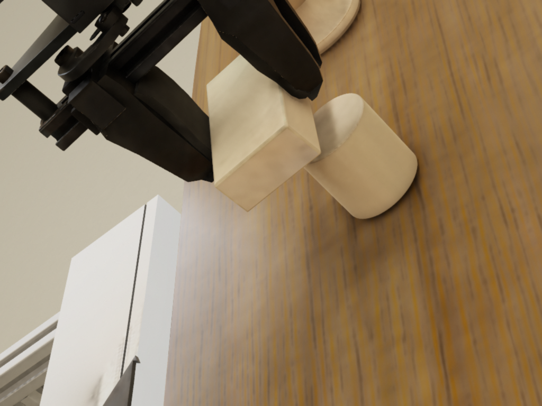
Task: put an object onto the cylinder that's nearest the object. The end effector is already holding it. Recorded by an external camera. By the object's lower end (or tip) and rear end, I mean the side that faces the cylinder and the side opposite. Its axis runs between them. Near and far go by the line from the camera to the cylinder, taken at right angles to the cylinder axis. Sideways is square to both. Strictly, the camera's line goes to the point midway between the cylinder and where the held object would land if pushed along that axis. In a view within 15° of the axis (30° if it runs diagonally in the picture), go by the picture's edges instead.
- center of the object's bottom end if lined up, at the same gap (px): [299, 99]
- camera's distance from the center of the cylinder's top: 36.0 cm
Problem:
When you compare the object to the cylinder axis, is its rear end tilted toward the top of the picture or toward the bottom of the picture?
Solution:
down
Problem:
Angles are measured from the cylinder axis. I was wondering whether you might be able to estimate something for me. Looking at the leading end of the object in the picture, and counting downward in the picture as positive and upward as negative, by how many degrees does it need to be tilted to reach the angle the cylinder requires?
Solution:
+4°
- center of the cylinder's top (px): [327, 127]
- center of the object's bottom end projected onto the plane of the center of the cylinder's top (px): [303, 157]
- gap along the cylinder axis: 14 mm
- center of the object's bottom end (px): [275, 129]
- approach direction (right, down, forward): [0.65, 0.60, 0.46]
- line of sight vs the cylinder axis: 63°
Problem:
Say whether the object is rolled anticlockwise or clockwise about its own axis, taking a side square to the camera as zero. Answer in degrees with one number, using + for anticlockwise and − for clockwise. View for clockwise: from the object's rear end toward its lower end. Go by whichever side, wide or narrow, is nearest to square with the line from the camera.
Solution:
-20
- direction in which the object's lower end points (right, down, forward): [0.69, 0.55, 0.47]
